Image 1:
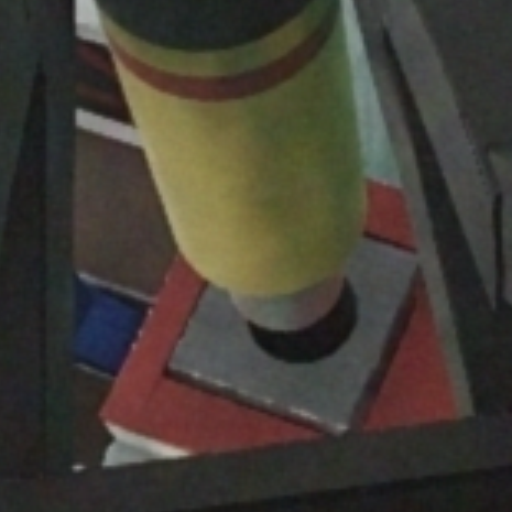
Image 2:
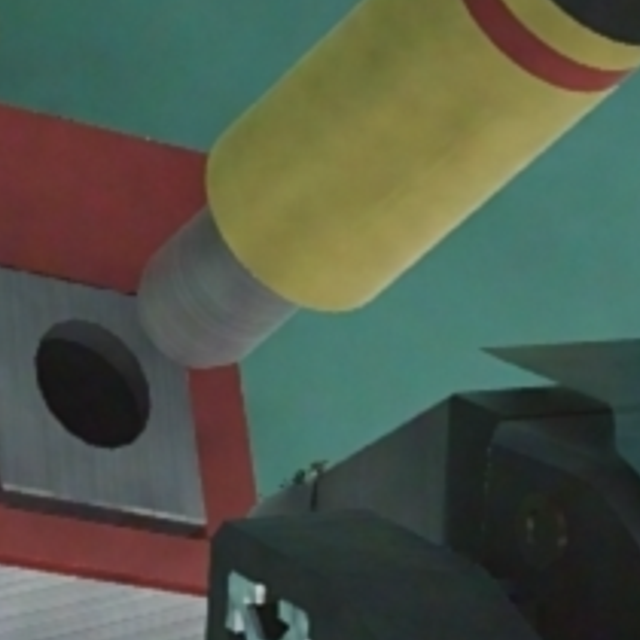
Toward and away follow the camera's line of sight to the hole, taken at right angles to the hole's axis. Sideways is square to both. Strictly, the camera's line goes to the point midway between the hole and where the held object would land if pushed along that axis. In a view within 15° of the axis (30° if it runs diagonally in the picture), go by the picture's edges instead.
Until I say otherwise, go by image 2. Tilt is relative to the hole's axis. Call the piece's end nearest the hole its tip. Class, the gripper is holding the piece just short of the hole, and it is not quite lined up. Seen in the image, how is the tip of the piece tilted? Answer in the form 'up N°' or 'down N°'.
down 5°
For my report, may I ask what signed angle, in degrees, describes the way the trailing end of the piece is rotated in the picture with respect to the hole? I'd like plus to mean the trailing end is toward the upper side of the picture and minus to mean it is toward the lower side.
+5°
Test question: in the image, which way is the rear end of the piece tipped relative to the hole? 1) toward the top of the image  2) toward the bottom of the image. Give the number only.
1
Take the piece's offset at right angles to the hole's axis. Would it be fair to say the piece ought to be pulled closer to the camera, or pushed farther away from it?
pulled
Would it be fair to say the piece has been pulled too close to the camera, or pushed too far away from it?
pushed
